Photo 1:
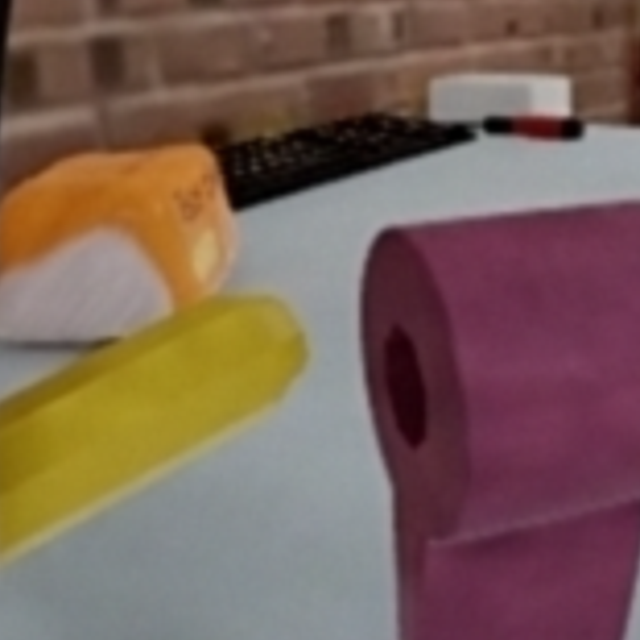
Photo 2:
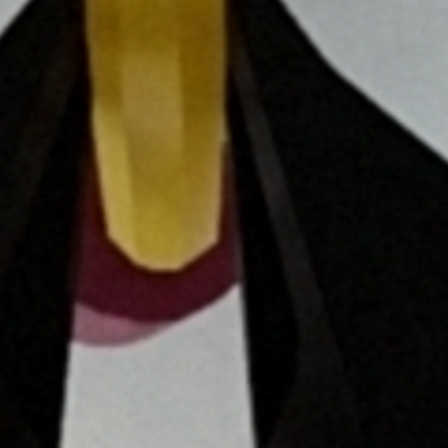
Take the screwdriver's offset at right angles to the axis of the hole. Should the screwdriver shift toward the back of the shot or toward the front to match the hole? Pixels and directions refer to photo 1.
Toward the back
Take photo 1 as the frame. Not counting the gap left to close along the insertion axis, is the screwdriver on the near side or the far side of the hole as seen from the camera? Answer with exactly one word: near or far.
near
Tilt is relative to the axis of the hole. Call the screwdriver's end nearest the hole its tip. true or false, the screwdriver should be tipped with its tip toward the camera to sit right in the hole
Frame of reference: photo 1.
true
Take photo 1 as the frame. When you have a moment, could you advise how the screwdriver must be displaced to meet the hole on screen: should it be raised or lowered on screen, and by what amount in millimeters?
Lowered, 11.1 mm
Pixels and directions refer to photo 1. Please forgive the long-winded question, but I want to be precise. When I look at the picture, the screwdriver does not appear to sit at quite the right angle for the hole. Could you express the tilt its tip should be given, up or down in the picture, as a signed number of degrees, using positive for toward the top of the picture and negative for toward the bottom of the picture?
-18°
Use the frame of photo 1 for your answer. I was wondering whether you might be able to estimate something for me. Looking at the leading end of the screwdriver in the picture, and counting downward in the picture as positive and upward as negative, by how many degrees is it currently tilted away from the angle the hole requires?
-18°
